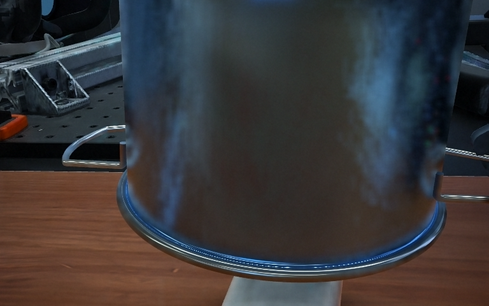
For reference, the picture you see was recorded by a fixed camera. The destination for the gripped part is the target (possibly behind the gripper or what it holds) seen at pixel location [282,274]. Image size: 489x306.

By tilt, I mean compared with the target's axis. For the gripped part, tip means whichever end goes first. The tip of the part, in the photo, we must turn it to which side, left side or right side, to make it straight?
right

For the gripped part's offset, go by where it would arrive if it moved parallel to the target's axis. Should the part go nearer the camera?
No

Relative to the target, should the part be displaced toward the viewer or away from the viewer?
Away from the viewer
